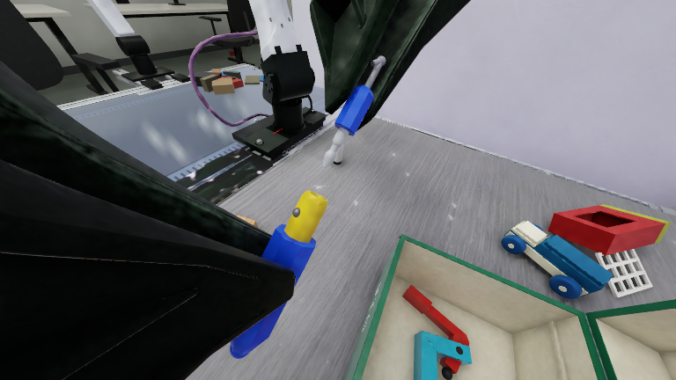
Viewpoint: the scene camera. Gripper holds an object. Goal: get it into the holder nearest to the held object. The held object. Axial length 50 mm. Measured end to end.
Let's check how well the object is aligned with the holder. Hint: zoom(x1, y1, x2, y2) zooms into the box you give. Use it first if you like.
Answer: zoom(260, 90, 380, 210)
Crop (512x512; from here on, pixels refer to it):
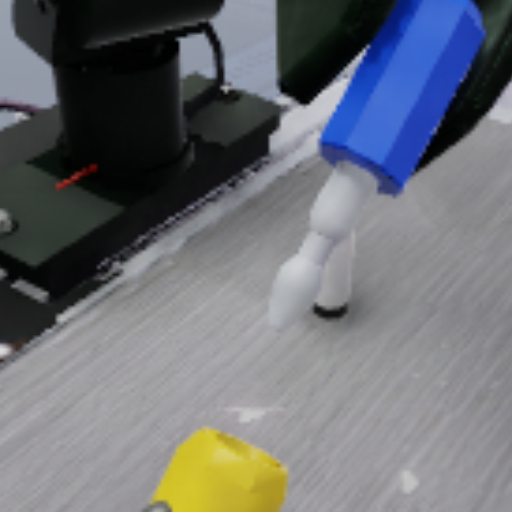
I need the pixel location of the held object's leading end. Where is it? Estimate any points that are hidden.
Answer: (274,329)
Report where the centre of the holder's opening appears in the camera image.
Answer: (245,450)
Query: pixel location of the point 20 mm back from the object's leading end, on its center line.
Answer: (373,143)
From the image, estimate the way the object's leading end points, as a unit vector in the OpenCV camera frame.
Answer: [-0.47, 0.88, 0.02]
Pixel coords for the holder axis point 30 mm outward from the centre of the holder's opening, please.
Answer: (391,164)
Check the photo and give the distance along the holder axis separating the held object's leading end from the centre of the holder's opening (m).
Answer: 0.0114
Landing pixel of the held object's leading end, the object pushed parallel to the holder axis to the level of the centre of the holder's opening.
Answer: (219,436)
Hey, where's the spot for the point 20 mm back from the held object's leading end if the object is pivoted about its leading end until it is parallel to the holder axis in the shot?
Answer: (370,141)
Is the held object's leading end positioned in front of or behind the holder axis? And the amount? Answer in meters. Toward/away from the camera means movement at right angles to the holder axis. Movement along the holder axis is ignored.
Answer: Can't tell exactly from this view: probably between 0.0070 m in front and 0.0080 m behind. I'd look again from closer, or from another side.
